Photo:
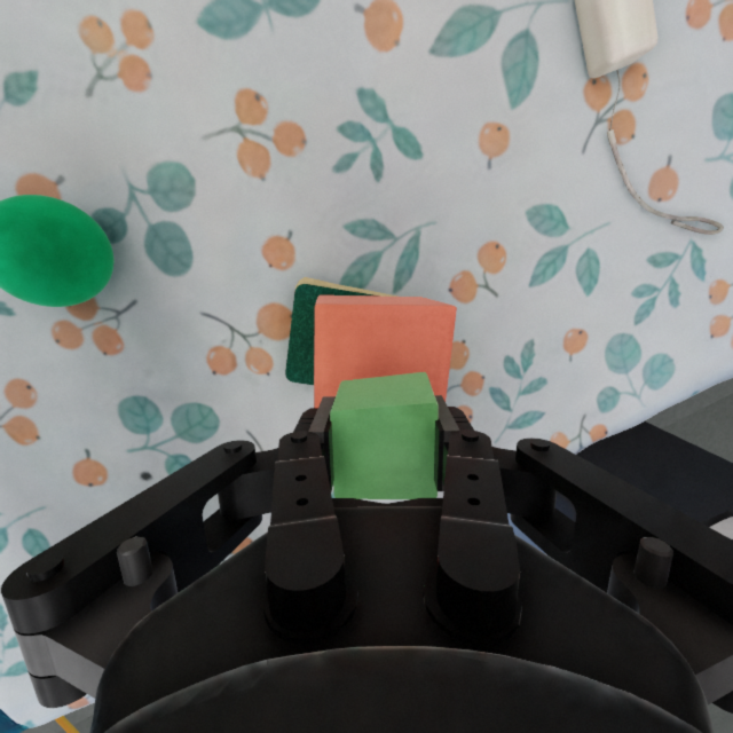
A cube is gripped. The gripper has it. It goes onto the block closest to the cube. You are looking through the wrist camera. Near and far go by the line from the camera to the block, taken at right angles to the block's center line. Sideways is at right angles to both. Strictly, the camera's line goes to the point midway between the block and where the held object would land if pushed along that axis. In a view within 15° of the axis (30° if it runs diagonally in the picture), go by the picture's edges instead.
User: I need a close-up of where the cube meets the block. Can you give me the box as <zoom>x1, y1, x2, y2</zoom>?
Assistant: <zoom>230, 260, 570, 600</zoom>
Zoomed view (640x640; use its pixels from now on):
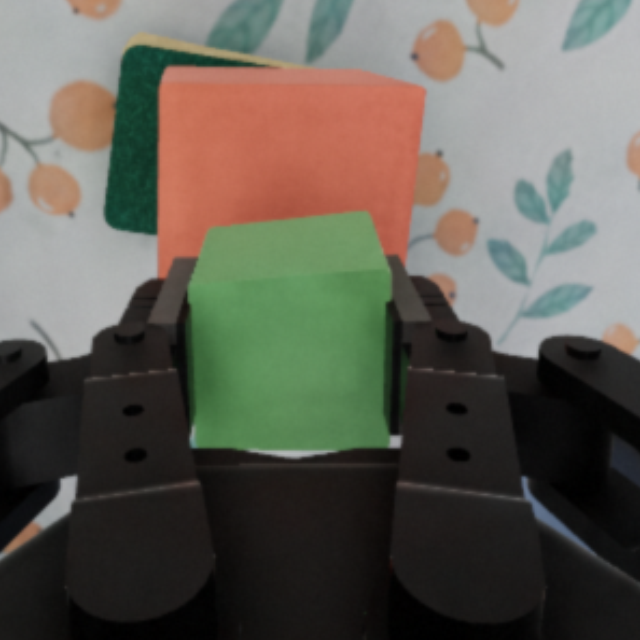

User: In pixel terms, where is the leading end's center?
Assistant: [289, 288]

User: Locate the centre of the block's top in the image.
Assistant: [288, 217]

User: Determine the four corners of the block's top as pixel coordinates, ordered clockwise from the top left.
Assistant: [157, 78], [427, 86], [403, 340], [156, 342]

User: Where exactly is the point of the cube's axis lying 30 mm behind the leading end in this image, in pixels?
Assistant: [292, 342]

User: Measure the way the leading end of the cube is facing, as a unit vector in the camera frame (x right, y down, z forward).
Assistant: [0.02, -0.23, 0.97]

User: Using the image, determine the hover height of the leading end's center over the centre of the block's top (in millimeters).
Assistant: 25.0 mm

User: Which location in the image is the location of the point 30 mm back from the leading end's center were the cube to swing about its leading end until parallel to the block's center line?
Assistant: [311, 344]

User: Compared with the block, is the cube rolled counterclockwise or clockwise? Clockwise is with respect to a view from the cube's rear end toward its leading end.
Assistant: Counterclockwise

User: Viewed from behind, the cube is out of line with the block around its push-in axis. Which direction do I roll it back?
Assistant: Clockwise

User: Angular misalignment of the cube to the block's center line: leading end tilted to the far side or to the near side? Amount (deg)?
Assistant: Far side, 4 degrees

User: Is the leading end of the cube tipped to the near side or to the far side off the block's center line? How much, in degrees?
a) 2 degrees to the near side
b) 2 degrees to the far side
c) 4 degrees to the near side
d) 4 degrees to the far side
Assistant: d

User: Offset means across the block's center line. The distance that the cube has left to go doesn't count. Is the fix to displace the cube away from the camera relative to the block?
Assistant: No

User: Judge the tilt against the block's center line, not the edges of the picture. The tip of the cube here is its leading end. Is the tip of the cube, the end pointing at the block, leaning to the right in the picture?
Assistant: Yes

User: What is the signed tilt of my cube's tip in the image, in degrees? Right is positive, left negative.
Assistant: 6°
